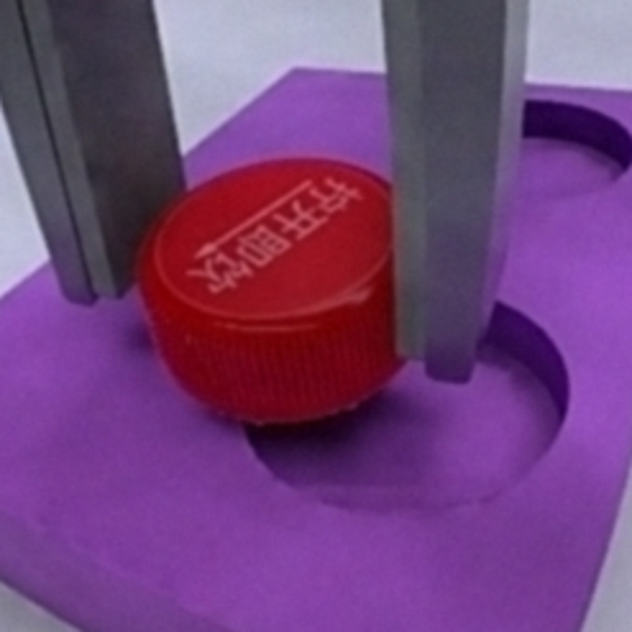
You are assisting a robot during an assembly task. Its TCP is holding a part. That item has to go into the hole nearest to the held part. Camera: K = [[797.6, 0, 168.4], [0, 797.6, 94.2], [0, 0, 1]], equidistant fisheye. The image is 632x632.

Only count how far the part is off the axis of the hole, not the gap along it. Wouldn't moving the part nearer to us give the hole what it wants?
Yes

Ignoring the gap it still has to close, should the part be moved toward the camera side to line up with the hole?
Yes

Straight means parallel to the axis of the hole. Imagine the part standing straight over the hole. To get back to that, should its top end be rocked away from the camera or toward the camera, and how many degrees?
Away from the camera, 6 degrees.

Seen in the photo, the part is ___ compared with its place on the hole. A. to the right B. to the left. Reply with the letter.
B

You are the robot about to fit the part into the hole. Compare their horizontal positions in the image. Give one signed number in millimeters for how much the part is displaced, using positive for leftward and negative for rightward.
+12 mm

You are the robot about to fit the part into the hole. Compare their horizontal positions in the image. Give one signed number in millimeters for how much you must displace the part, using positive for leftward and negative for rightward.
-12 mm
